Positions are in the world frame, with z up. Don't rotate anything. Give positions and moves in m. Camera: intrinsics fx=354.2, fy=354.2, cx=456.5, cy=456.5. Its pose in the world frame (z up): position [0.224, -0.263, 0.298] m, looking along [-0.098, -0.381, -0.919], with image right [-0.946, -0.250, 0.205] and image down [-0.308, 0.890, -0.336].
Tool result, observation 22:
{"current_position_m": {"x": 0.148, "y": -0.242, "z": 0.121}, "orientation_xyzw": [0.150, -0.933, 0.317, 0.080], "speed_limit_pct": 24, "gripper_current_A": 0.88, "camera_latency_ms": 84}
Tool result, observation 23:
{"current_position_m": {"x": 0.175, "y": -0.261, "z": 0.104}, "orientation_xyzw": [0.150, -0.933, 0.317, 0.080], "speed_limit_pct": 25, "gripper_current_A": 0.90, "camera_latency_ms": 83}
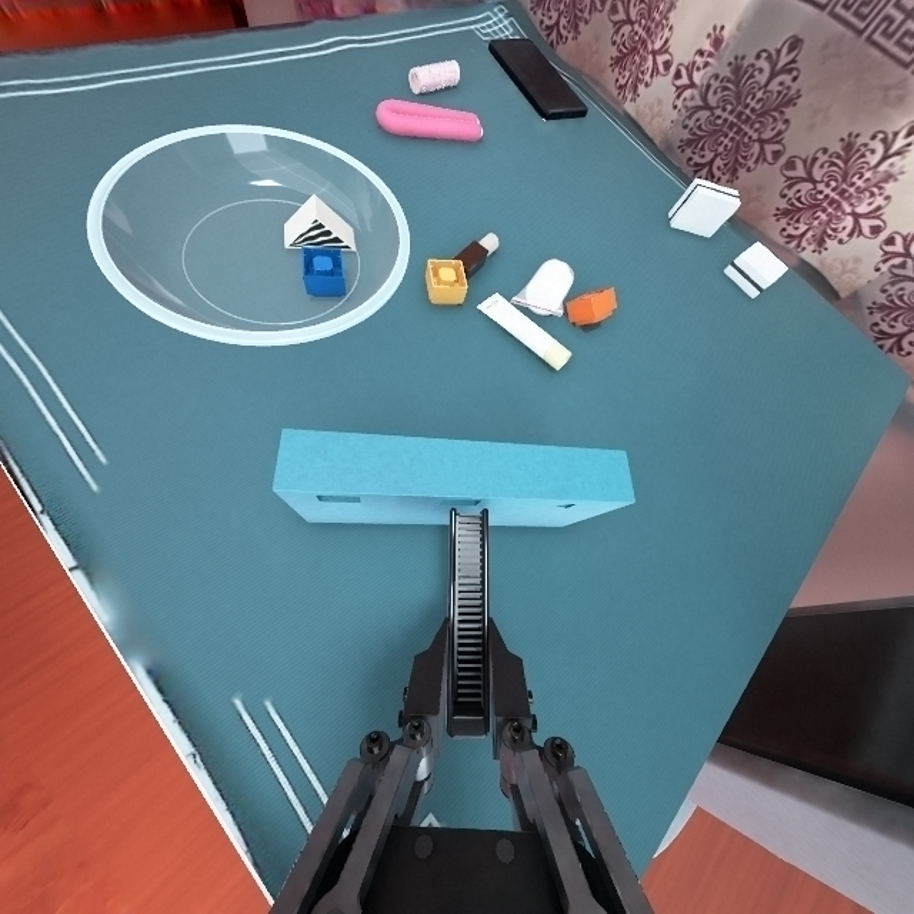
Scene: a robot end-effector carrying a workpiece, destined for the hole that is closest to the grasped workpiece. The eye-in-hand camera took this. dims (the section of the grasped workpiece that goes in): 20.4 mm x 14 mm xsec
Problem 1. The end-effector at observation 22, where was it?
{"x": 0.148, "y": -0.242, "z": 0.121}
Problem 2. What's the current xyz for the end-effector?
{"x": 0.175, "y": -0.261, "z": 0.104}
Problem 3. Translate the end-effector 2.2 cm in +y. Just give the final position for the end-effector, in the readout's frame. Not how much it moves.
{"x": 0.175, "y": -0.239, "z": 0.104}
